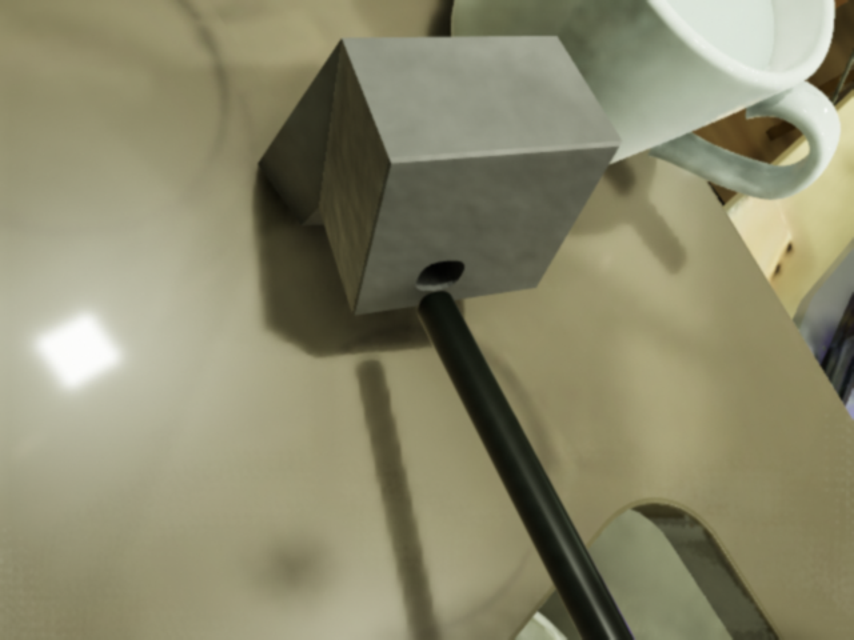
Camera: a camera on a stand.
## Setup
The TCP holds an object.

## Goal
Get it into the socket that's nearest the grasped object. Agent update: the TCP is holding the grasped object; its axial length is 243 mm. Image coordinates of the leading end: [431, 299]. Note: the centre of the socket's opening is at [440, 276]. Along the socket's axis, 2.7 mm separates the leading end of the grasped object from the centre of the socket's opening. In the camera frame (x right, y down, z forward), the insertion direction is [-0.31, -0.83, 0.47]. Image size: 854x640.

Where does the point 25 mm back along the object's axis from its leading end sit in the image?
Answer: [483, 398]
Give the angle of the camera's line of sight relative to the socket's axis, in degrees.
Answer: 59
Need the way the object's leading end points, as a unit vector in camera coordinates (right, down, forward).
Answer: [-0.40, -0.80, 0.45]
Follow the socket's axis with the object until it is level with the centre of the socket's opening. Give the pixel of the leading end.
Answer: [427, 289]
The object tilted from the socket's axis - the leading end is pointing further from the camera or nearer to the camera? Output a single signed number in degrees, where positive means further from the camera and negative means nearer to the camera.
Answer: -1
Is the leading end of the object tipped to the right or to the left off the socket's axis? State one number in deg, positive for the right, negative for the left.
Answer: -6
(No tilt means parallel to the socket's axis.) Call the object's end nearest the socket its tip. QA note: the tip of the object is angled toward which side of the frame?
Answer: Left
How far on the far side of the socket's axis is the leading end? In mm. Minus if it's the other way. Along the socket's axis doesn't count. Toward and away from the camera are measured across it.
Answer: 3.2
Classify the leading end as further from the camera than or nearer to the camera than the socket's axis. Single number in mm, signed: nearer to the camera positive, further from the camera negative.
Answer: -3.2
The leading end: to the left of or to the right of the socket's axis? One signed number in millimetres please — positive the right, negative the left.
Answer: -3.5
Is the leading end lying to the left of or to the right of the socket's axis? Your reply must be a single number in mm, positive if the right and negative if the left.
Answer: -3.5
